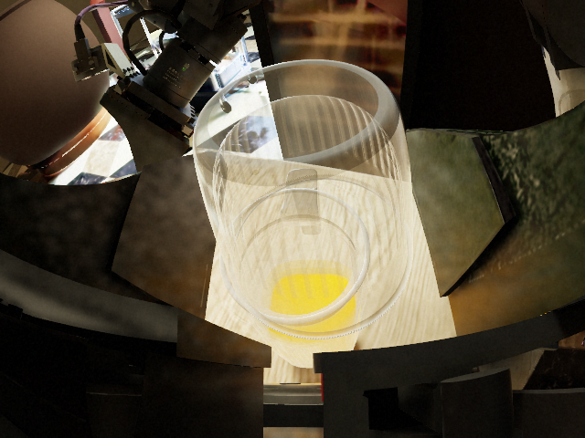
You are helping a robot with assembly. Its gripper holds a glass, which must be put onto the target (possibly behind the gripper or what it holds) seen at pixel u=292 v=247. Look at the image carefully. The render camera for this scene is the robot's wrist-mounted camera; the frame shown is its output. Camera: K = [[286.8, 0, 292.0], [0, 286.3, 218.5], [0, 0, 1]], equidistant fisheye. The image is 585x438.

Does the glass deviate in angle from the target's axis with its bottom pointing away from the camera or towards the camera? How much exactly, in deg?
1° towards
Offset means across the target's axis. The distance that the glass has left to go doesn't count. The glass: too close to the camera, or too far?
Too close
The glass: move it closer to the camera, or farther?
Farther
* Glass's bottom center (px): [318, 246]
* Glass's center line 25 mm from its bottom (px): [313, 215]
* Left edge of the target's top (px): [218, 261]
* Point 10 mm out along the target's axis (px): [289, 236]
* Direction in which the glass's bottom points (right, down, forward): [0.17, 0.57, 0.81]
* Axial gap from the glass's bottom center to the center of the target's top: 2.5 mm
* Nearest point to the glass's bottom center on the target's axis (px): [291, 244]
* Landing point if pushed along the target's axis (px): [319, 249]
